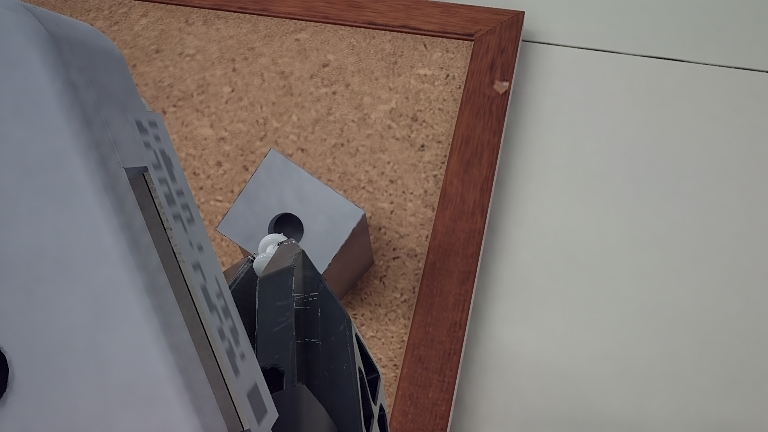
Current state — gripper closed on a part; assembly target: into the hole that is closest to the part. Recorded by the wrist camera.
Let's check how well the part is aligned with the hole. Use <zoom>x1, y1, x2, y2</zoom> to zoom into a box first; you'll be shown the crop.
<zoom>240, 180, 340, 280</zoom>
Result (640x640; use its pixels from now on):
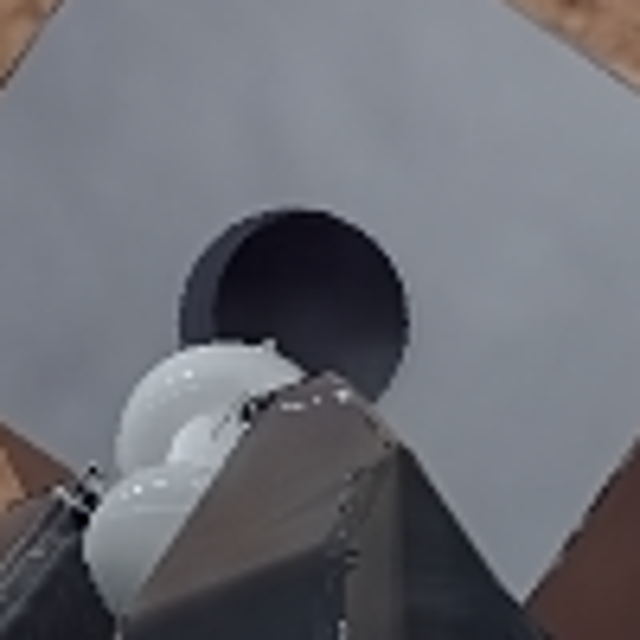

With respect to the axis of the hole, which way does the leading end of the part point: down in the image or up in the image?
Up

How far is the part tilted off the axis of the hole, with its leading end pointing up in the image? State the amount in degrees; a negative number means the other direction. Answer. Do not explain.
+18

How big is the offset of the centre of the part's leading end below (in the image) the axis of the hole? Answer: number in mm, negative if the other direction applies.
0

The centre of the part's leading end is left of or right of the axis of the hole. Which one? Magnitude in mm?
2 mm right

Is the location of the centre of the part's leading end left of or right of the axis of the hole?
Right

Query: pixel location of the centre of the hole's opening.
(293, 322)

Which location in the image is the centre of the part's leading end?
(271, 339)

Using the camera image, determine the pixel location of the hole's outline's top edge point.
(293, 207)

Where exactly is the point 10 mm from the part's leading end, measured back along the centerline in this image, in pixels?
(235, 430)

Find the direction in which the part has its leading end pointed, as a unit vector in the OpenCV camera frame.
[0.01, -0.31, 0.95]

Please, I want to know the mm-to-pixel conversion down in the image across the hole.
22.9

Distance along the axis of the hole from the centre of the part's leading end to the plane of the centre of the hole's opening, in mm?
Unclear when looking along the axis: probably 9 to 33 mm. A side view would help.

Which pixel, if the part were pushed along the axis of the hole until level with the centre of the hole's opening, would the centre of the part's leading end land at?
(331, 322)

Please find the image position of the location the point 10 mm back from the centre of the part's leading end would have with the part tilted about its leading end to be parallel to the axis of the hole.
(245, 347)
